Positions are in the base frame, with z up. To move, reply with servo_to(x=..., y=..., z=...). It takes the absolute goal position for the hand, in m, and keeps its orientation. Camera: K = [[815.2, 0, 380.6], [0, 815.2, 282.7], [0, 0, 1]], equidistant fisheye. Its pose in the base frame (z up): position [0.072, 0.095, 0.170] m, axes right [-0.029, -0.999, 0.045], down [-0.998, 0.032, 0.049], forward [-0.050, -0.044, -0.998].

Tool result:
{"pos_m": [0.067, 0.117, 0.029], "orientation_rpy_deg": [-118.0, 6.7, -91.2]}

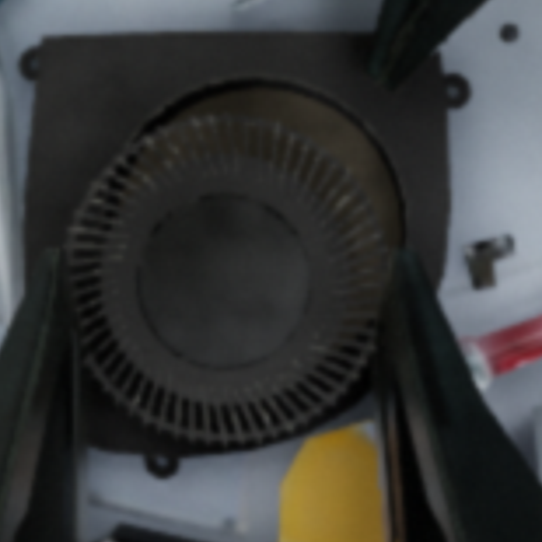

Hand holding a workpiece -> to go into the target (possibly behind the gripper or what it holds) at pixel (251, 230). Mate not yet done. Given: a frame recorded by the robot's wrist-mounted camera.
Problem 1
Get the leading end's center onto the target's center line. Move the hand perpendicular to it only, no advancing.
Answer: servo_to(x=0.076, y=0.113, z=0.029)
